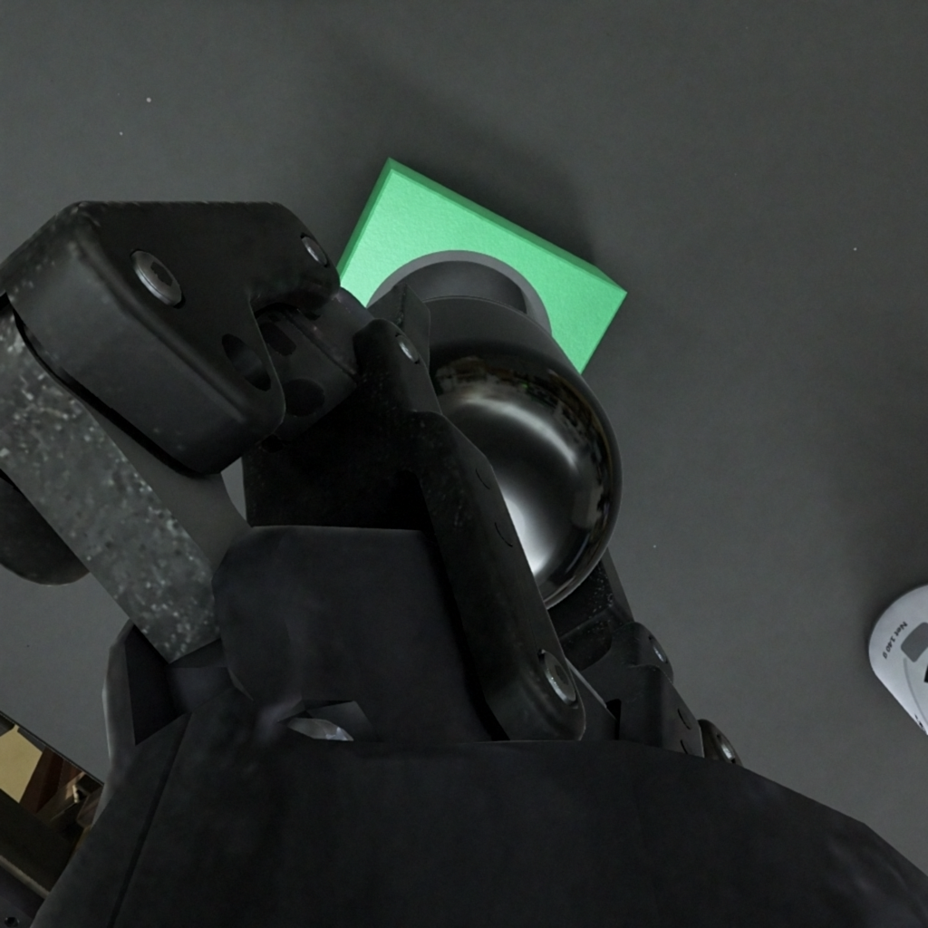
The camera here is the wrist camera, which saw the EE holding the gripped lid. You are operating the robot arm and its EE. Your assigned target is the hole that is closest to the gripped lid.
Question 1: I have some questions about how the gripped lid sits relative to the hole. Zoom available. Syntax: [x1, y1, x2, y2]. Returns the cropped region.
[90, 140, 590, 640]
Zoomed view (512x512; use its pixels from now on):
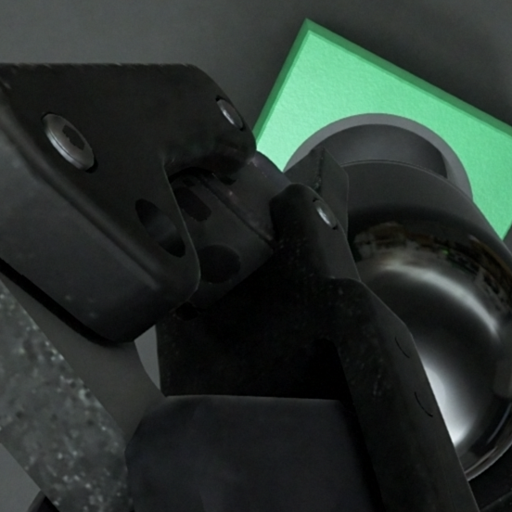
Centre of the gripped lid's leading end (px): (374, 288)
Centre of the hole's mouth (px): (374, 214)
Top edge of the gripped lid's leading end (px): (373, 158)
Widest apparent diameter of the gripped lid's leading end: 261 px
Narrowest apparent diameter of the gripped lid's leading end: 245 px
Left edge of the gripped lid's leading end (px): (242, 293)
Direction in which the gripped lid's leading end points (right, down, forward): [-0.10, -0.37, 0.93]
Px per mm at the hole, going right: 3.4
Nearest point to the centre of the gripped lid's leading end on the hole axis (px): (413, 336)
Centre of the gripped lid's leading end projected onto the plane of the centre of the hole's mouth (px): (346, 180)
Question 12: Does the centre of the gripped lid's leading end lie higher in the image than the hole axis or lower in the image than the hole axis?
Higher
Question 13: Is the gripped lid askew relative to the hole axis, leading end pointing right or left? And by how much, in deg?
1° left
